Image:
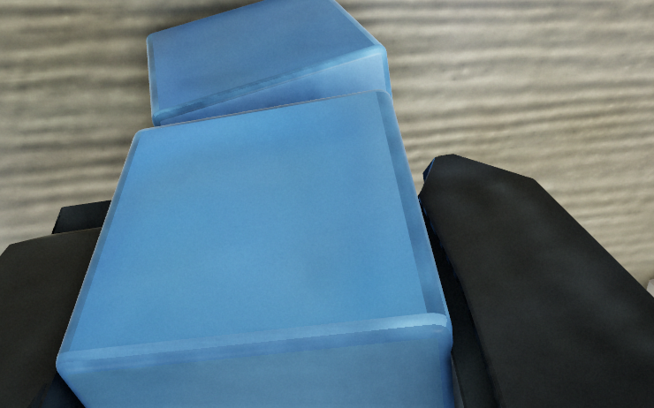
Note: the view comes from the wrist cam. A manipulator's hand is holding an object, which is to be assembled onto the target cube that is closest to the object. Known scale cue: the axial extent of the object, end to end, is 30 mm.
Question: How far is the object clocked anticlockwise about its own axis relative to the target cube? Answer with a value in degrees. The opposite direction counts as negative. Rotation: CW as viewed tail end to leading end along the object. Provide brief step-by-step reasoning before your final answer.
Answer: Across its leading end, its midline runs from (170, 213) to (400, 180)
Matched to the target cube, that would run from (170, 214) to (400, 180)
So it's rolled about 0°
Answer: 0
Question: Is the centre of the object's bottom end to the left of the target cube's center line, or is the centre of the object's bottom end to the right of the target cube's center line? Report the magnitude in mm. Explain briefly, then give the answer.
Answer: Leading end at (281, 197), target cube at (295, 178)
Gap along the axis ≈ 4.4 mm
Pushed straight on, it lands at (274, 178)
Its miss has a component of 19.3 px to the left
Scale that way ≈ 7.56 px/mm
Offset = 19.3 / 7.56 = 2.6 mm
Answer: 2.6 mm left
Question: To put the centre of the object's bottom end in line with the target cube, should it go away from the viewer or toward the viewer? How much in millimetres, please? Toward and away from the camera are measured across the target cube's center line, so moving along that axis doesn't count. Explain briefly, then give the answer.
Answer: Leading end at (281, 197), target cube at (295, 178)
Gap along the axis ≈ 4.4 mm
Pushed straight on, it lands at (274, 178)
Its miss has a component of 8.4 px toward the viewer
Scale that way ≈ 6.09 px/mm
Offset = 8.4 / 6.09 = 1.4 mm
Answer: 1.4 mm away
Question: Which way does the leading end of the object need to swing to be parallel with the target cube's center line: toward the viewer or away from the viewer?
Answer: Away
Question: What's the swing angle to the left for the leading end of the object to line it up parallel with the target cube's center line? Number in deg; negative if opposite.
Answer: 15
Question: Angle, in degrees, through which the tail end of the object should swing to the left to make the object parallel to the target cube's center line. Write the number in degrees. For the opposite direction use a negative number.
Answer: -15
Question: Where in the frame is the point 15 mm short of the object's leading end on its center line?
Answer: (281, 297)
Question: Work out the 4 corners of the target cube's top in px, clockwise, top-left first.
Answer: (148, 116), (388, 42), (413, 228), (217, 292)
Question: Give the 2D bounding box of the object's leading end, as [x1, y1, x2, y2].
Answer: [131, 82, 409, 283]
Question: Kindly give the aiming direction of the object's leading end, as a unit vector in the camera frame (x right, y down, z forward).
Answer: [0.03, -0.59, 0.80]
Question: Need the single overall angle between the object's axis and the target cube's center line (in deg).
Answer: 15
